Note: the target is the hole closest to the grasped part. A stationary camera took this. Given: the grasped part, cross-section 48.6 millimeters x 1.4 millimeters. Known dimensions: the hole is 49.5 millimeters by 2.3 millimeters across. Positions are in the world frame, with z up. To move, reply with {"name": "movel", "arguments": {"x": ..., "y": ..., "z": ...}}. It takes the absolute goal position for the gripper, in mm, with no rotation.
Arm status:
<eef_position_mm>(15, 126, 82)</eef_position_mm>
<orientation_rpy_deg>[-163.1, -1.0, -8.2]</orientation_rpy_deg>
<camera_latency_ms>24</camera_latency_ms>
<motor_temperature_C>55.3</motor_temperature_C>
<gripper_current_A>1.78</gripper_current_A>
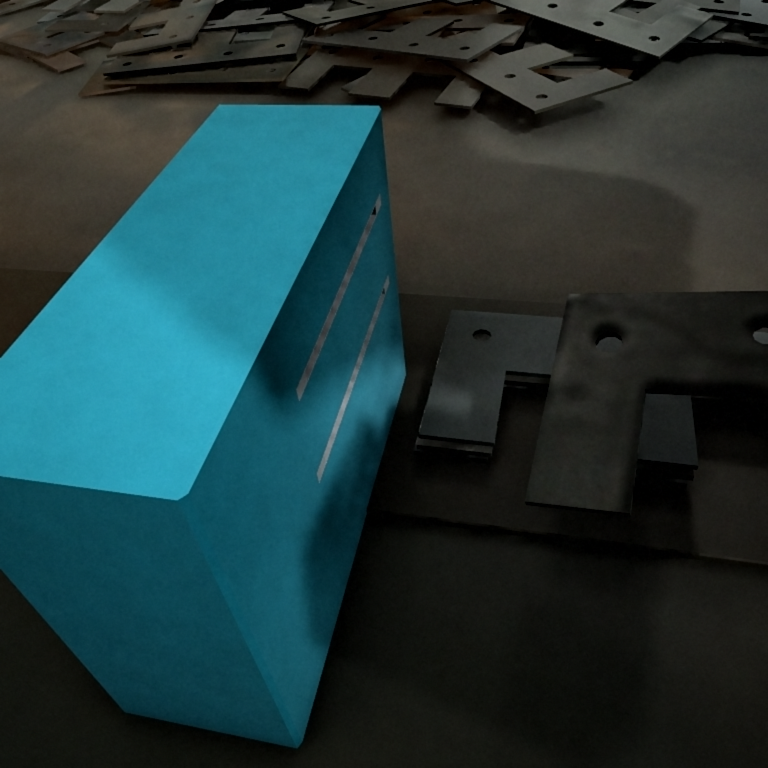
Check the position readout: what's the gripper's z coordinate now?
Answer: 82
